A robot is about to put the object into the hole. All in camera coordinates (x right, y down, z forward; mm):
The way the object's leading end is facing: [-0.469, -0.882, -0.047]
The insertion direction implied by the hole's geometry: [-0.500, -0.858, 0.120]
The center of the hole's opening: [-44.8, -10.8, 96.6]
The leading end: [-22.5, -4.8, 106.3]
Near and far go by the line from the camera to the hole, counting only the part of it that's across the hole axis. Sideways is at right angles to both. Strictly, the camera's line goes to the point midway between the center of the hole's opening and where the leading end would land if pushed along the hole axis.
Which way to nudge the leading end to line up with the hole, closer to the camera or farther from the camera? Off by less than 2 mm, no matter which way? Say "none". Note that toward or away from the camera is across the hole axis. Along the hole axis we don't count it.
Closer

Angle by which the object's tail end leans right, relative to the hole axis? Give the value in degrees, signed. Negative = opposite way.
0

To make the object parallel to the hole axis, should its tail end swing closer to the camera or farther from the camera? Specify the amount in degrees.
Closer, 10 deg

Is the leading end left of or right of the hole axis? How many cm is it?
Right, 1.86 cm
